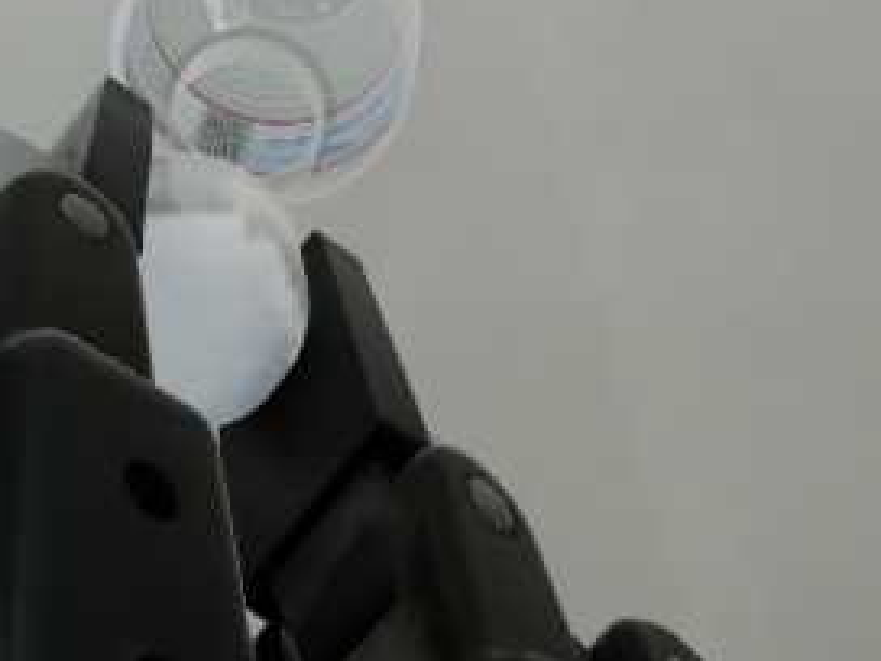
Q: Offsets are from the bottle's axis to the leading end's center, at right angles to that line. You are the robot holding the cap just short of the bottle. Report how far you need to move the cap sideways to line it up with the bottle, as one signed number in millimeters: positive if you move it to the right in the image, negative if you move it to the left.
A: +3.4 mm

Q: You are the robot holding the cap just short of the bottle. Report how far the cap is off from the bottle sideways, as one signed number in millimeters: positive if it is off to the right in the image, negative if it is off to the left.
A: -3.4 mm

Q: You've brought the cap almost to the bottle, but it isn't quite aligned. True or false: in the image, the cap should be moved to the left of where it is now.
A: False

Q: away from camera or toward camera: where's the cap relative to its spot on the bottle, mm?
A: away from camera, 5.7 mm

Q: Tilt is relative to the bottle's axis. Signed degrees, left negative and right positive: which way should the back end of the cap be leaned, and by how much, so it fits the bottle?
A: -9°

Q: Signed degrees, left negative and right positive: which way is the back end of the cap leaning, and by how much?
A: +9°
